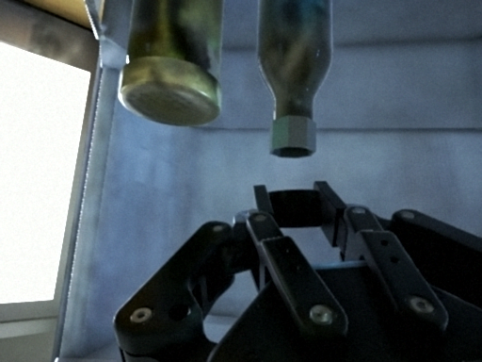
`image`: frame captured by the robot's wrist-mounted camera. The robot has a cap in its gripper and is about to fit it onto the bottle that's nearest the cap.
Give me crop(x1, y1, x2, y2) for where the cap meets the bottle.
crop(230, 120, 360, 250)
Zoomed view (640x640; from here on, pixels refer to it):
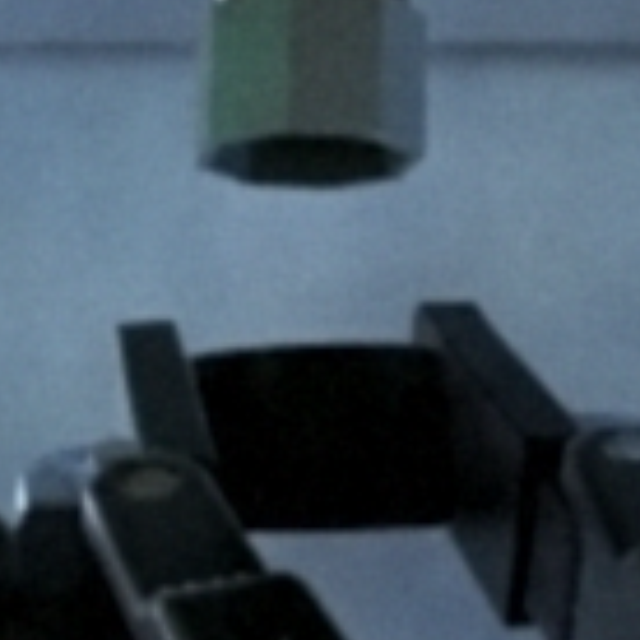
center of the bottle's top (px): (306, 162)
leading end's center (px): (307, 354)
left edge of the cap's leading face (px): (172, 361)
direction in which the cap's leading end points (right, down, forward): [-0.03, -0.99, 0.13]
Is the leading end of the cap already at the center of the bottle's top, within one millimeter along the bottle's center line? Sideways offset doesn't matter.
no
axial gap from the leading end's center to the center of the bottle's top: 20.6 mm
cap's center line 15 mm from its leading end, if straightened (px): (306, 485)
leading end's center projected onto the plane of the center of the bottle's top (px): (309, 181)
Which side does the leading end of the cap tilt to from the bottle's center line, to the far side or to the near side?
near side
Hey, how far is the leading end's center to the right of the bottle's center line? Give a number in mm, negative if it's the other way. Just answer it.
0.3
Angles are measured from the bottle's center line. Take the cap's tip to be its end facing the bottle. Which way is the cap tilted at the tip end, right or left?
Left
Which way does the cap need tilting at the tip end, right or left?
Right
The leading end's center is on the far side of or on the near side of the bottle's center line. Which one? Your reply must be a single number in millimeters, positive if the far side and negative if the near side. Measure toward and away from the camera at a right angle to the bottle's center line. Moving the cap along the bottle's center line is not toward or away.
8.1
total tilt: 5.1°
